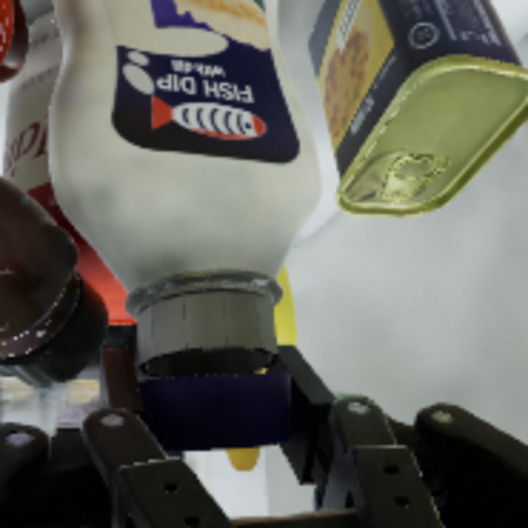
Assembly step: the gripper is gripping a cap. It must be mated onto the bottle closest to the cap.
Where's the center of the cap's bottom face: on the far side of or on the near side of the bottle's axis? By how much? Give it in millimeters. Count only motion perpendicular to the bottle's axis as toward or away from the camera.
Can't tell exactly from this view: probably between 5.0 mm to the near side and 8.0 mm to the far side. I'd look again from closer, or from another side.
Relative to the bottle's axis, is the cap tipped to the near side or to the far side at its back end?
far side
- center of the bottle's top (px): [208, 365]
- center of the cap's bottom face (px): [208, 378]
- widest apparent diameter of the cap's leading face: 162 px
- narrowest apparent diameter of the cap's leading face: 8 px
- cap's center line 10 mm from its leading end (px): [209, 418]
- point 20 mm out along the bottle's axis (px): [213, 445]
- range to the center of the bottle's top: 16.0 cm
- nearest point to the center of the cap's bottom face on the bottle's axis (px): [209, 377]
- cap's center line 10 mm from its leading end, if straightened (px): [210, 417]
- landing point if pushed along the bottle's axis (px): [207, 366]
